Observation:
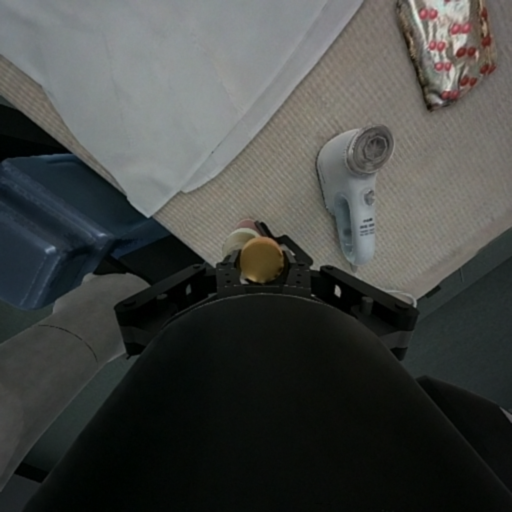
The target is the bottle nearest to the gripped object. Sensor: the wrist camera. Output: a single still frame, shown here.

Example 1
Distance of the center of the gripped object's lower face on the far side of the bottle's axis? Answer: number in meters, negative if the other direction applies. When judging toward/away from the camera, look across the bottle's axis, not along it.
-0.015

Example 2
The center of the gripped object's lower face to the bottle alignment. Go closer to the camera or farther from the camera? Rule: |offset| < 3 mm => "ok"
farther

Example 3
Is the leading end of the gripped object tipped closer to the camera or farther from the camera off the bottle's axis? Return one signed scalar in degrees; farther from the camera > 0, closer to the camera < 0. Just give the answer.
+1
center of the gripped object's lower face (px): x=261, y=256
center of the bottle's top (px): x=240, y=265
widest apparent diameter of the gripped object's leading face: 41 px
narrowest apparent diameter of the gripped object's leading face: 39 px
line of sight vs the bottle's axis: 23°
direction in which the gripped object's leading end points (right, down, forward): [0.02, -0.31, 0.95]

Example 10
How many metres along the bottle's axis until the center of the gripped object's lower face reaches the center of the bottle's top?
Hard to tell at this size: about 0.000 to 0.009 m. A closer look would settle it.
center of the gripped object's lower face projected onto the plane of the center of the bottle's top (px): x=261, y=254
